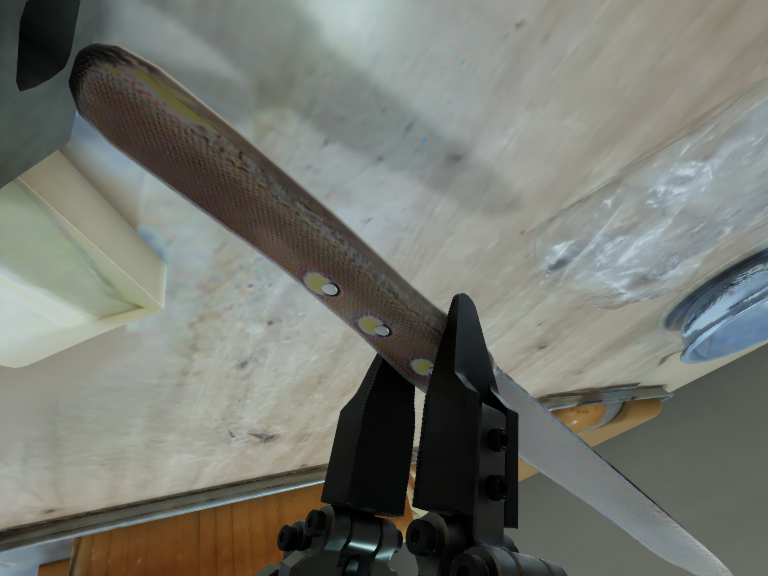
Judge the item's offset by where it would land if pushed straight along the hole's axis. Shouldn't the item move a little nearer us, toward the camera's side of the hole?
Yes

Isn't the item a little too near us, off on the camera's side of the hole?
No

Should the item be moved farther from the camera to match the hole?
No

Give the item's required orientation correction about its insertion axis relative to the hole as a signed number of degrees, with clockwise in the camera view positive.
-6°

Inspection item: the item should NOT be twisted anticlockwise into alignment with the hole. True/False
False

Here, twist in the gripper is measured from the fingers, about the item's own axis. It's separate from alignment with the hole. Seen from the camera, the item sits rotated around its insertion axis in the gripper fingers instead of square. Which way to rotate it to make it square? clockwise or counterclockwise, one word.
counterclockwise
